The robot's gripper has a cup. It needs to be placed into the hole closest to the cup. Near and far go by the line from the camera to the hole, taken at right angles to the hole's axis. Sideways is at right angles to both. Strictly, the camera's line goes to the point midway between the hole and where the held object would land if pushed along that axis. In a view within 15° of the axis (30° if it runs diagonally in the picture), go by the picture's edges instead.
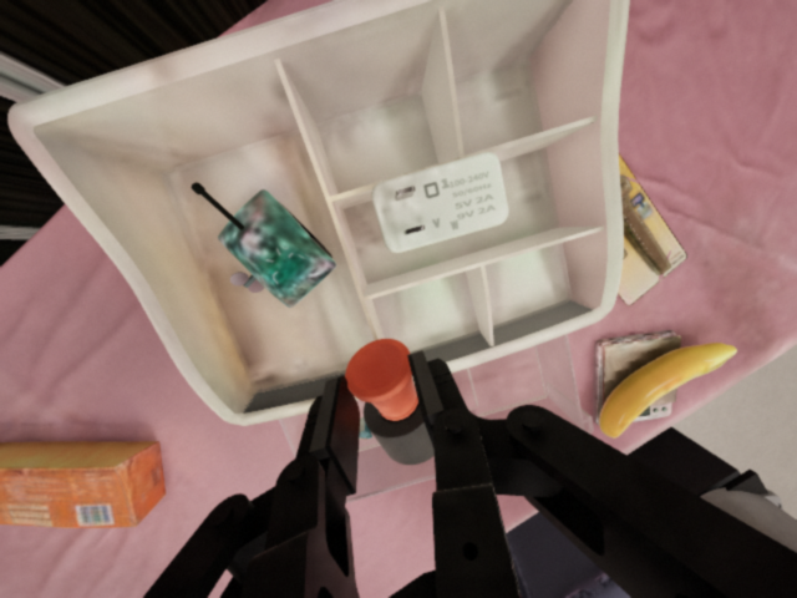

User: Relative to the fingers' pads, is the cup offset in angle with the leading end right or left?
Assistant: right
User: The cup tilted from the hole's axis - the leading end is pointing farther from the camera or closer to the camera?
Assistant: farther
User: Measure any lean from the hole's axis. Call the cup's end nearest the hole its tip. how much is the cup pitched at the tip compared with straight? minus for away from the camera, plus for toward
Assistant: -7°
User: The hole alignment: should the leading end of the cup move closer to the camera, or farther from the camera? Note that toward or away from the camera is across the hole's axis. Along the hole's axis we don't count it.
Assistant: farther
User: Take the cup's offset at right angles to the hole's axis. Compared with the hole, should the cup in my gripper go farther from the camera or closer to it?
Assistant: It should go farther from the camera.
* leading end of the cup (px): (398, 400)
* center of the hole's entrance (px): (398, 400)
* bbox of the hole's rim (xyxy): [376, 381, 421, 422]
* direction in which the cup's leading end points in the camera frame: [0.31, 0.72, 0.62]
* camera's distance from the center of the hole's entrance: 17.5 cm
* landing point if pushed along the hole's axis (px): (411, 422)
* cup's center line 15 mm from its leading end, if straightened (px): (387, 380)
